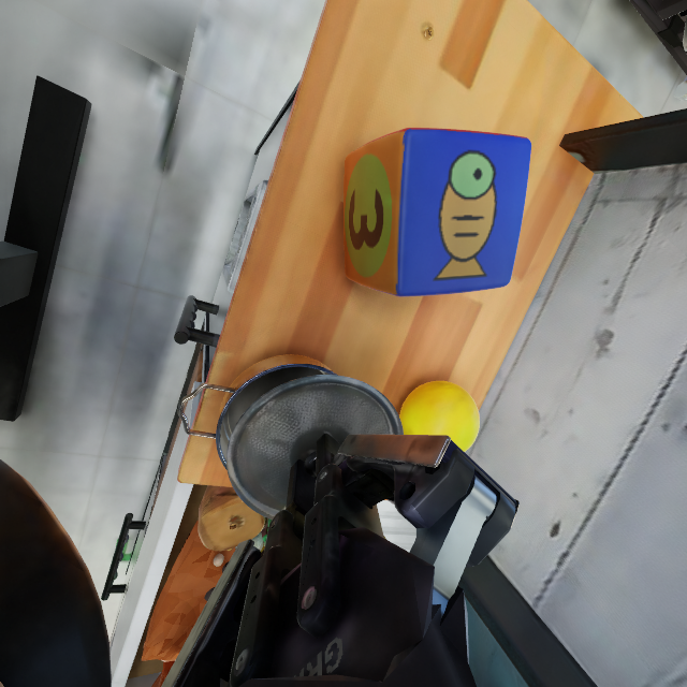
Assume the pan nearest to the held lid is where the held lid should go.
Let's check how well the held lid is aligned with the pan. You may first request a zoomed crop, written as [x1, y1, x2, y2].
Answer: [140, 190, 500, 550]
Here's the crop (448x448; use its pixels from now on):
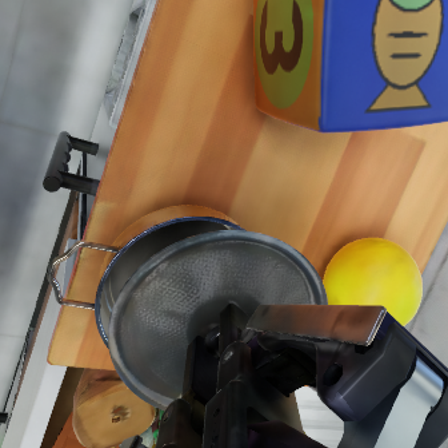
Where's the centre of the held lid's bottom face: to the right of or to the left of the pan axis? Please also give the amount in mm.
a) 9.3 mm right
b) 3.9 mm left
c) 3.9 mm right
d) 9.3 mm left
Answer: a
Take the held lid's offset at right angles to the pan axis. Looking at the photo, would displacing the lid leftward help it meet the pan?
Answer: Yes
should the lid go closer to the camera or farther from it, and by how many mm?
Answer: farther from the camera, 10.5 mm
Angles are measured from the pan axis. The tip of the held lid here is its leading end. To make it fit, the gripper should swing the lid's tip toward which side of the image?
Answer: Left
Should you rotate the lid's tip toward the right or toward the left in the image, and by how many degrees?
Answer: Toward the left, 8°
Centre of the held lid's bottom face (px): [222, 328]
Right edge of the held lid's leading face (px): [323, 288]
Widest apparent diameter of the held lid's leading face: 222 px
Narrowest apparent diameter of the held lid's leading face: 179 px
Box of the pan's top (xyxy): [94, 216, 272, 377]
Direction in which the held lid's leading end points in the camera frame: [-0.21, -0.34, 0.92]
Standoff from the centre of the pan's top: 46.4 mm
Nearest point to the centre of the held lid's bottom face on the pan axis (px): [211, 354]
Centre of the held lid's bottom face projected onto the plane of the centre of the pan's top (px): [199, 278]
